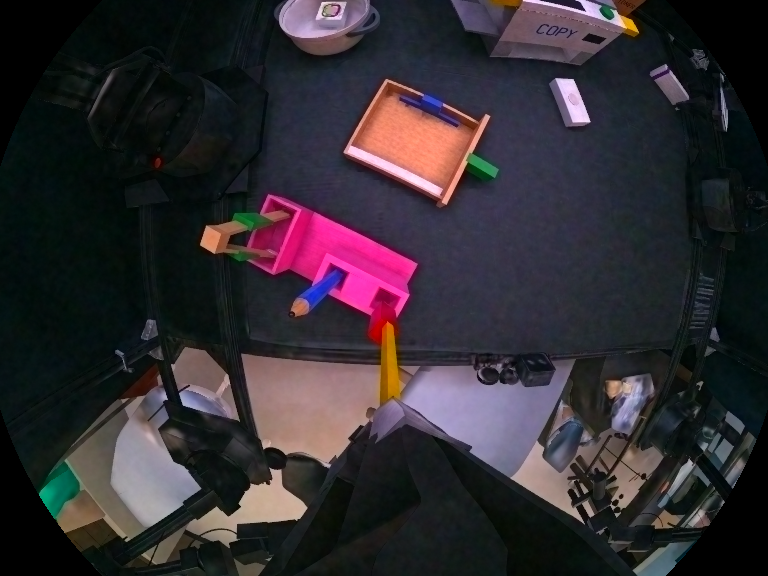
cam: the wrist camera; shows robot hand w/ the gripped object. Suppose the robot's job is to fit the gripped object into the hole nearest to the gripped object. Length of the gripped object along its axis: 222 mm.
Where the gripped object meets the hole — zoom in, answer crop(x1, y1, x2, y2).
crop(340, 260, 440, 360)
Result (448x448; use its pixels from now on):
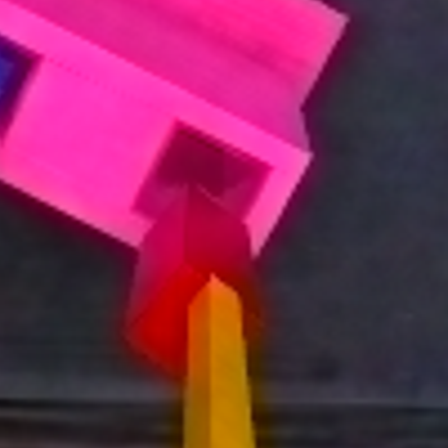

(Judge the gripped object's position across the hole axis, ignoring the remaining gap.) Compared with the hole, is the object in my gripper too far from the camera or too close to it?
It's too far from the camera.

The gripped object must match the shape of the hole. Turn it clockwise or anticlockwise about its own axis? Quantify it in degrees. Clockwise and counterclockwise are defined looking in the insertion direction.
Anticlockwise, 11 degrees

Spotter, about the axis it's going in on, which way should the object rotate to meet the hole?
Counterclockwise

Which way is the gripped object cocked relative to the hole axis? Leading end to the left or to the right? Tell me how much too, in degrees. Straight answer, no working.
Left, 1 degree

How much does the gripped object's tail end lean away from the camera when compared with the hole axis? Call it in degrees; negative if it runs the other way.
-3

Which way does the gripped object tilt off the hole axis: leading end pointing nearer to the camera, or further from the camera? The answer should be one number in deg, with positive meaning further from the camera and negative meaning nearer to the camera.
+3

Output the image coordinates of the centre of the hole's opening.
(198, 190)

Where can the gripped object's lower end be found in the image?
(194, 233)

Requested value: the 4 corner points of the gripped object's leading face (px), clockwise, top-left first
(188, 180), (249, 227), (201, 286), (140, 240)

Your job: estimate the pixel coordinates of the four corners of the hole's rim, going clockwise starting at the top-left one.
(174, 119), (272, 168), (222, 260), (126, 212)

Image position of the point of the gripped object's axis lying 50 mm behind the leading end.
(193, 311)

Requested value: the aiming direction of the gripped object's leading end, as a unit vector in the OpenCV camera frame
[0.00, -0.15, 0.99]

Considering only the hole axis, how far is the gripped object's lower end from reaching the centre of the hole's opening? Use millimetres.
Unclear from this far: probably 0 to 18 mm. A closer look would help.

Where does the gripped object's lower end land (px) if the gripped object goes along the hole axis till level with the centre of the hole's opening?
(197, 215)

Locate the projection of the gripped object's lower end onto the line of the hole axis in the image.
(196, 208)
